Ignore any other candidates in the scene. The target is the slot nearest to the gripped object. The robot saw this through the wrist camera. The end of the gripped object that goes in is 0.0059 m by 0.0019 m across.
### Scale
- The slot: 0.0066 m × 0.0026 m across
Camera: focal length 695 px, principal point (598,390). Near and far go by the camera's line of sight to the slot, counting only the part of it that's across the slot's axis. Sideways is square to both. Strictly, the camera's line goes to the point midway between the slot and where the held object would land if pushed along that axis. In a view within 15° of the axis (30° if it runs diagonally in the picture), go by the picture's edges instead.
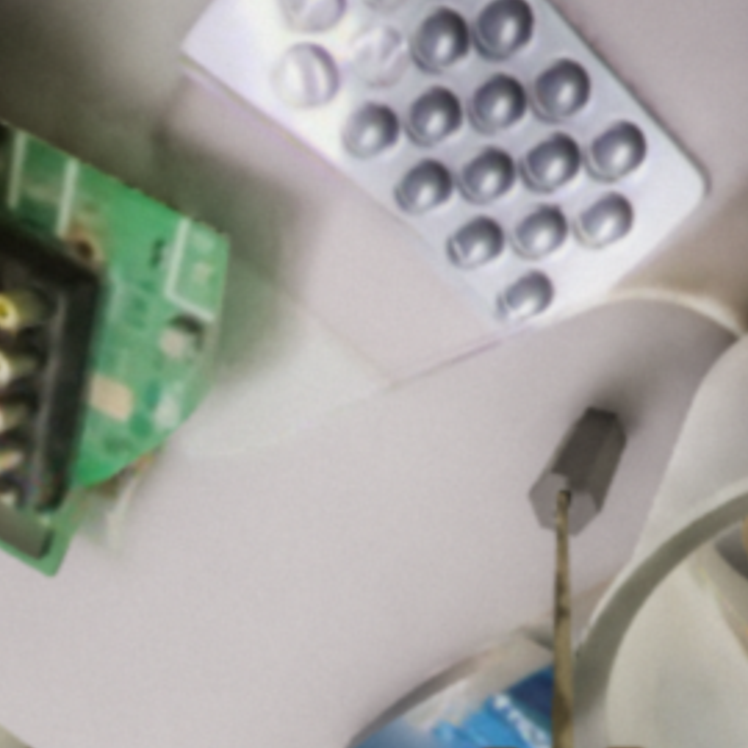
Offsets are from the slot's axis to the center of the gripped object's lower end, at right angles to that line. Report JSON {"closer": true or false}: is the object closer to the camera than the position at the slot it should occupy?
{"closer": true}
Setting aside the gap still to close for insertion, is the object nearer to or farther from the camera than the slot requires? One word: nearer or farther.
nearer
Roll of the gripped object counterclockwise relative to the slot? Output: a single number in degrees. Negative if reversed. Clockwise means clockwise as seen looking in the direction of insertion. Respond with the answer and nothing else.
+9
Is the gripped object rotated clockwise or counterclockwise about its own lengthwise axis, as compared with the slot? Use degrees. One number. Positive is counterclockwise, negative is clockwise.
+9
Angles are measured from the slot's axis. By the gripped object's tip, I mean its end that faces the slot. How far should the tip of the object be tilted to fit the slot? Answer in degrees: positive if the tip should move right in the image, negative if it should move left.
+10°
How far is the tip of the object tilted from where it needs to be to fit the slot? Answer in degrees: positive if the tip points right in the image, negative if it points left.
-10°
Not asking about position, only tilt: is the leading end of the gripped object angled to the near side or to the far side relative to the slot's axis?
far side
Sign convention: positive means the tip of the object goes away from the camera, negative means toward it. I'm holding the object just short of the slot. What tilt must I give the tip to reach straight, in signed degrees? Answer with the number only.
-10
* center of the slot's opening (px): (563,504)
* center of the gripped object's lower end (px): (561,495)
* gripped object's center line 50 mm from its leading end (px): (561,647)
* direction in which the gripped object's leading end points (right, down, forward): [-0.05, -0.24, 0.97]
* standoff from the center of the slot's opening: 1.7 mm
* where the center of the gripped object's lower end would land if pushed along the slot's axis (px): (563,491)
